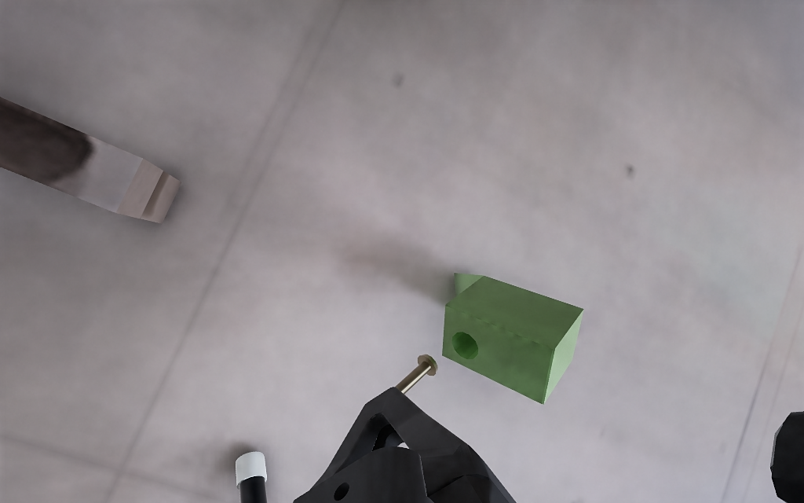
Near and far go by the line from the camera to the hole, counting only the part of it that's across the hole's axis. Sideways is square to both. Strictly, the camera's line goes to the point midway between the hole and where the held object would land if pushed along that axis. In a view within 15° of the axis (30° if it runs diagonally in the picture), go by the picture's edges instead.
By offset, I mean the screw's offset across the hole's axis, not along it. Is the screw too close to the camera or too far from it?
Too far

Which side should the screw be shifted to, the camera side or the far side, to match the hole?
The camera side, 9.0 mm.

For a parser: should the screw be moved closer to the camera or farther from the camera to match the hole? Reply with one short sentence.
It should be moved closer to the camera.

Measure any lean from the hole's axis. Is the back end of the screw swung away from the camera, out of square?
Yes

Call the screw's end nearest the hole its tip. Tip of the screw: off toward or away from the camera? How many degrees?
Toward, 8°
